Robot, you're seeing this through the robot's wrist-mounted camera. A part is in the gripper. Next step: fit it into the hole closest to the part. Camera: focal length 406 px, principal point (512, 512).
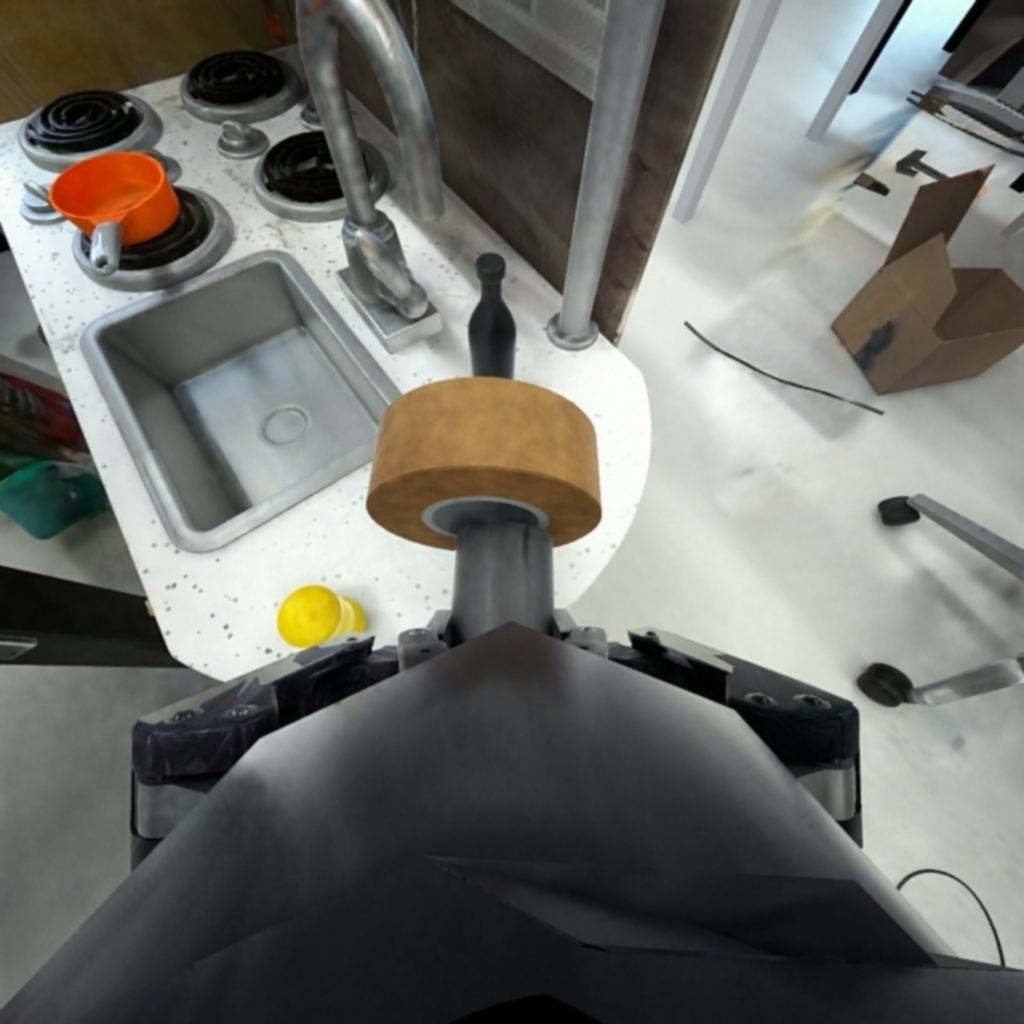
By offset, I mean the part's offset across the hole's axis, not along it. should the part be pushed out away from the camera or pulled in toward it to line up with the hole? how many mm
pulled in toward the camera, 16 mm
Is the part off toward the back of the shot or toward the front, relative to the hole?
Toward the back
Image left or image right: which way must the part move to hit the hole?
Image left
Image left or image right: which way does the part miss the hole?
Image right
